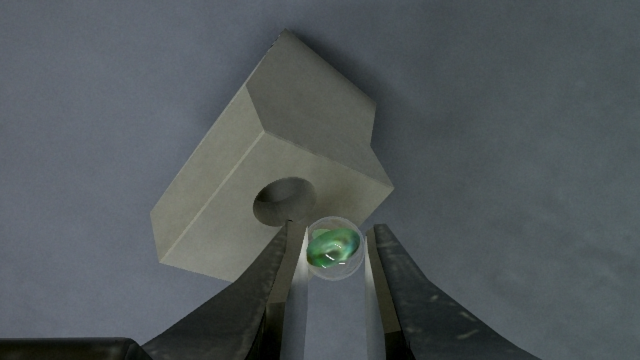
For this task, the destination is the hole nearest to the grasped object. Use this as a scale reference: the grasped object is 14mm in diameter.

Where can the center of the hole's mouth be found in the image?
[285, 202]
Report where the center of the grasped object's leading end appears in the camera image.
[323, 225]
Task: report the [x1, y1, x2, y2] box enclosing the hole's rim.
[252, 177, 316, 226]
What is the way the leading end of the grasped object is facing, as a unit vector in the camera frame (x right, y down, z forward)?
[-0.32, -0.69, 0.66]
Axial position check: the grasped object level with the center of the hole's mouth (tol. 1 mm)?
no
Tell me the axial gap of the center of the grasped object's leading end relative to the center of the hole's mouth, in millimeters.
4.6 mm
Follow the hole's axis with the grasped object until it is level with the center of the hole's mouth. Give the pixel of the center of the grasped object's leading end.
[316, 211]
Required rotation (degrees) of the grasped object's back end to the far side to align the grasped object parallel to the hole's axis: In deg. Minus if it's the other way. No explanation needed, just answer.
-4
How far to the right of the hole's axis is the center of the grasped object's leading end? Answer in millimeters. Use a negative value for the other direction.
5.9
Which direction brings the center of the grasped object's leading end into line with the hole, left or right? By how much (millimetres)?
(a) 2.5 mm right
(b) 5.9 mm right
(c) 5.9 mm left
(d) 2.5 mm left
c
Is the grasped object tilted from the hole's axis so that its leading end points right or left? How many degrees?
0°
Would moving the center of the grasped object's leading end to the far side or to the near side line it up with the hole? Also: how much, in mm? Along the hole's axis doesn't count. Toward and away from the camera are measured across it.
near side, 6.8 mm
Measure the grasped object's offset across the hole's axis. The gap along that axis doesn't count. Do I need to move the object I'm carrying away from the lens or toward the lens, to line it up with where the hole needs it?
I need to move it toward the lens.
